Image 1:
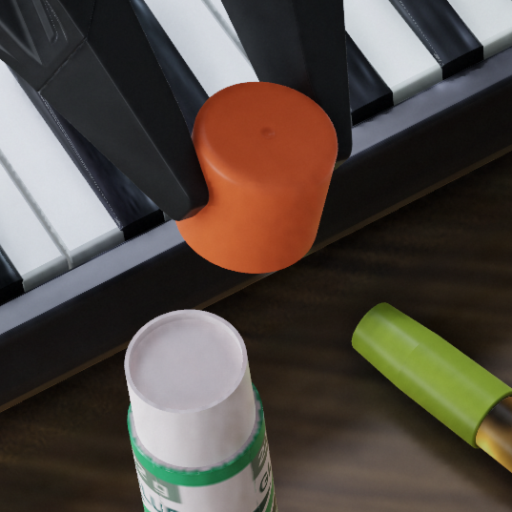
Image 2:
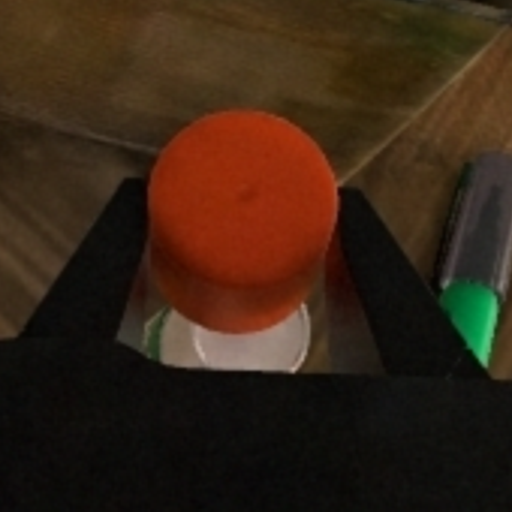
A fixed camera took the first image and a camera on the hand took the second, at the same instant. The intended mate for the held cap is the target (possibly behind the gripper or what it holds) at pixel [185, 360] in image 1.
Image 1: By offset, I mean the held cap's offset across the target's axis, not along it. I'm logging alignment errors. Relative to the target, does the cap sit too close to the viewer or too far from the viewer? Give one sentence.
It sits too far from the viewer.
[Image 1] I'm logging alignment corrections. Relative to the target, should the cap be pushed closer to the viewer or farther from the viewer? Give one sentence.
It should be pushed closer to the viewer.
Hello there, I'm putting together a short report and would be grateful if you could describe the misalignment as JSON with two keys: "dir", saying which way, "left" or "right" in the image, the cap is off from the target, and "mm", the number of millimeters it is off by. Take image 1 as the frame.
{"dir": "right", "mm": 14.8}
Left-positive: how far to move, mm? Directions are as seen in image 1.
14.8 mm
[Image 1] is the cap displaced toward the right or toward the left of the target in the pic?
toward the right
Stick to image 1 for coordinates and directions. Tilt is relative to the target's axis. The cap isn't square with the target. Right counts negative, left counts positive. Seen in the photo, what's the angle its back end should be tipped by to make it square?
15°
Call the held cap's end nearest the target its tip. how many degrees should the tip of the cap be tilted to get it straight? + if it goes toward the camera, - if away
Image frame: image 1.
-4°
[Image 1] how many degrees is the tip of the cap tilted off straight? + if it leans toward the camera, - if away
+4°
